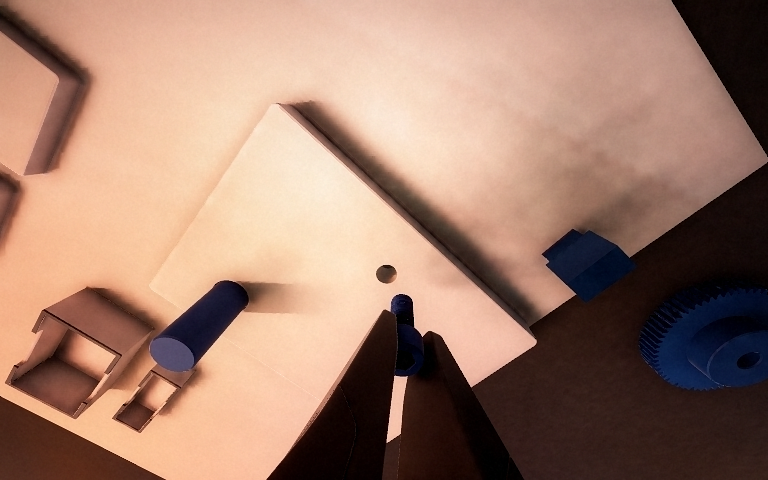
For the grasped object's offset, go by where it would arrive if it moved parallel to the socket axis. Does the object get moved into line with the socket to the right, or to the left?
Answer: left
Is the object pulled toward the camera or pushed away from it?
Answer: pushed
